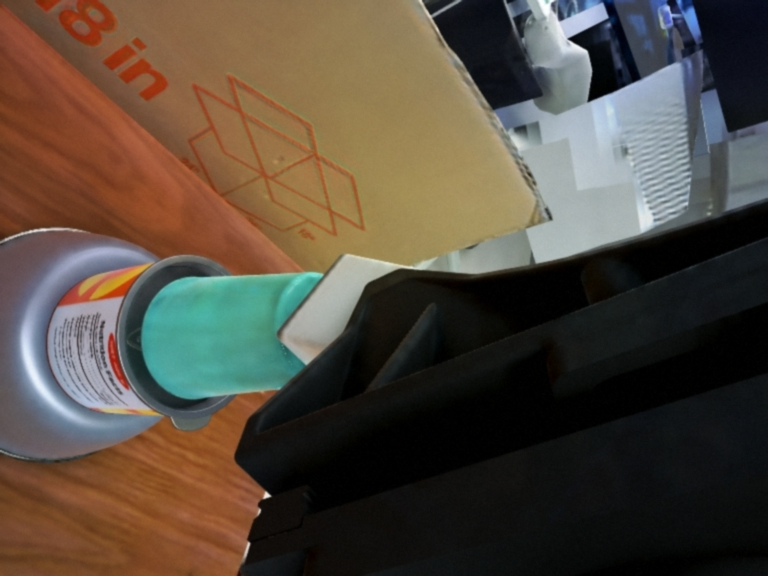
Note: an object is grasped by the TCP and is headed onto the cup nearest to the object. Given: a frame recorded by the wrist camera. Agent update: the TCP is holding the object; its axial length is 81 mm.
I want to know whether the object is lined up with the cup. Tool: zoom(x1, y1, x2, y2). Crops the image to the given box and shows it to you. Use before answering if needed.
zoom(240, 210, 440, 410)
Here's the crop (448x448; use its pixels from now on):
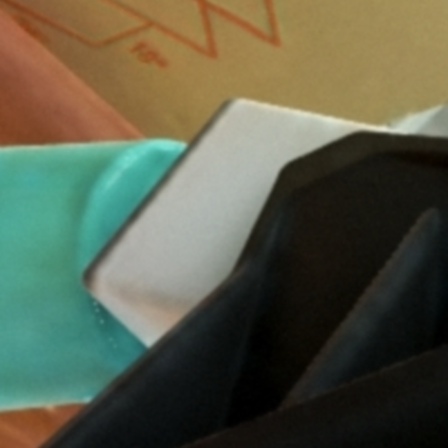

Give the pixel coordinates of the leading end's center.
[230, 261]

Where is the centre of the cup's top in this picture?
[179, 264]

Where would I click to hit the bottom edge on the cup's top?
[188, 392]

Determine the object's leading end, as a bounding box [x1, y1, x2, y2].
[73, 91, 367, 427]

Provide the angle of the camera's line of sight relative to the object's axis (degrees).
32°

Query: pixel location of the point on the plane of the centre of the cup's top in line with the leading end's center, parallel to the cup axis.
[179, 265]

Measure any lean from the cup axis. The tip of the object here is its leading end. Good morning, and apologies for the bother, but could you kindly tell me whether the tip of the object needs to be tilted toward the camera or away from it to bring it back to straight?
Toward

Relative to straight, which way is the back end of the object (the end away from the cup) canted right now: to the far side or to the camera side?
Camera side

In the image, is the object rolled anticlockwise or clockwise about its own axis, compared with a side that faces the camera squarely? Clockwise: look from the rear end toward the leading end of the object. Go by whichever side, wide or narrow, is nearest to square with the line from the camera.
clockwise

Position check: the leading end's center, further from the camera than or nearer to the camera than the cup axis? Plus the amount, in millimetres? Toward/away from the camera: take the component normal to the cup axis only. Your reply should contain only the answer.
0.0 mm

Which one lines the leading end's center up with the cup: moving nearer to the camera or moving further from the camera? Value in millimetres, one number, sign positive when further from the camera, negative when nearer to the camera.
0.0

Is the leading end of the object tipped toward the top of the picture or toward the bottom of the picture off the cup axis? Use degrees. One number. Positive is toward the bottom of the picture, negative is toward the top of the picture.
-10
